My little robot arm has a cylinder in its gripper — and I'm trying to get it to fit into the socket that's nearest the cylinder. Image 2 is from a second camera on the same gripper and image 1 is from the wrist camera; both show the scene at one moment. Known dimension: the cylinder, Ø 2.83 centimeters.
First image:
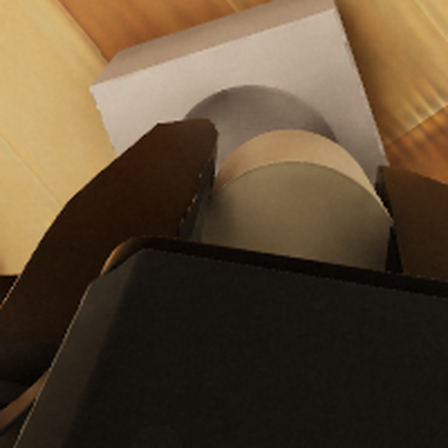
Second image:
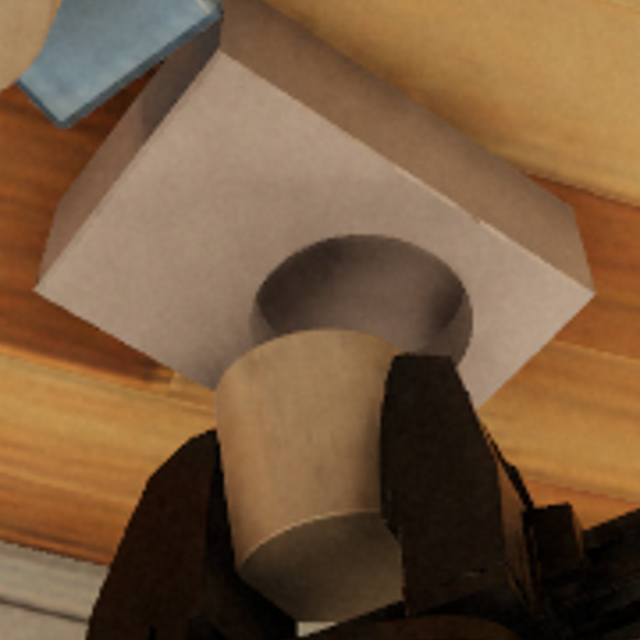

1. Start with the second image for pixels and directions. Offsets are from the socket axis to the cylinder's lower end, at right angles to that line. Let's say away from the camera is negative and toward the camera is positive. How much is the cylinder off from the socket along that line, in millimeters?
-2.0 mm

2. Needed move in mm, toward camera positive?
2.0 mm

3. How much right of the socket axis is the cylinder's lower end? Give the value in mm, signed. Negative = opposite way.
-6.9

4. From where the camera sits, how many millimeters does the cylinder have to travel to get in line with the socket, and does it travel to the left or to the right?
6.9 mm, to the right

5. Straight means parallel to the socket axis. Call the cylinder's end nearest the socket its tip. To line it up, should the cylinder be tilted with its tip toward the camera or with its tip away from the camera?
Tilt it 13° with its tip away from the camera.

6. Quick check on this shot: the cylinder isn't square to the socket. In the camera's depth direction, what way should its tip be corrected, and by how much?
Away from the camera, 13°

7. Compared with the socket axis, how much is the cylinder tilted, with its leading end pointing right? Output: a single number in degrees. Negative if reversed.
-8

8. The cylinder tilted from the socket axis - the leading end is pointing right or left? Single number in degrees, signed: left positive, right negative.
8
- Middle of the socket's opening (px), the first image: (254, 168)
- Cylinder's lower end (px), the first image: (291, 213)
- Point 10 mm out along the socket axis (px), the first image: (251, 194)
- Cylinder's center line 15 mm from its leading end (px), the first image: (292, 240)
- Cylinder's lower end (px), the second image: (314, 391)
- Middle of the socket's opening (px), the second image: (361, 327)
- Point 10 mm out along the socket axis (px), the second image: (363, 370)
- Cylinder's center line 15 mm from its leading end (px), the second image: (330, 480)
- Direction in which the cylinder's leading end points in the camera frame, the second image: [-0.17, -0.70, 0.69]
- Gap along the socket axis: 12.0 mm
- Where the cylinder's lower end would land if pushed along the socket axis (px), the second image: (314, 338)
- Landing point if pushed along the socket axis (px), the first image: (291, 180)
